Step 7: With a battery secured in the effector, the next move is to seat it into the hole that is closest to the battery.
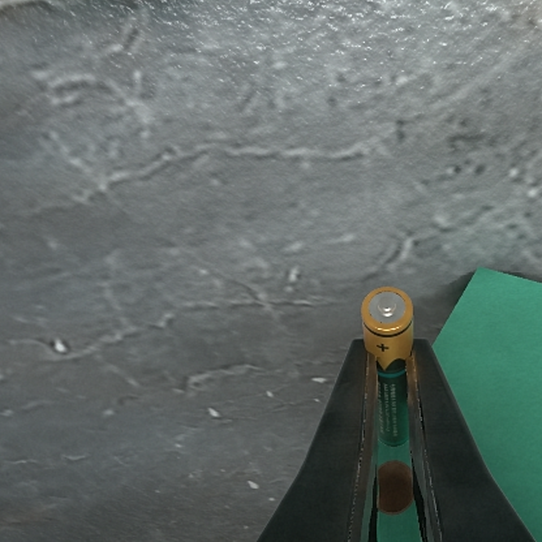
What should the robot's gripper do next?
Swing the battery's tail end 3.9 deg to the left and 10.1 deg away from the viewer, pivoting on its leading end. Move the battery 3.1 mm to the left and 3.6 mm toward the viewer. Then guide it straight in.

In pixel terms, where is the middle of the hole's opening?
(393, 486)

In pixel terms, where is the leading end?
(393, 424)

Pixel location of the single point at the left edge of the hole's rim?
(371, 492)

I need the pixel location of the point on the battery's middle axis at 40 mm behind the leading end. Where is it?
(387, 318)

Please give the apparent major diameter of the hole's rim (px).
50 px

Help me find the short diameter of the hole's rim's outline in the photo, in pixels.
43 px

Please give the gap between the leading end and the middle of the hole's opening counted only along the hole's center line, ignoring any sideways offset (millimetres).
15.7 mm

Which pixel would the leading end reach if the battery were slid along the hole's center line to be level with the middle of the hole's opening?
(401, 467)

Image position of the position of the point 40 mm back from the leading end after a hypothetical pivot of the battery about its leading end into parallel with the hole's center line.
(368, 294)

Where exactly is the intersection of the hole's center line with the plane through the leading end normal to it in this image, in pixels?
(384, 443)

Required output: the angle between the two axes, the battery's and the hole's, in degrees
10.8 deg
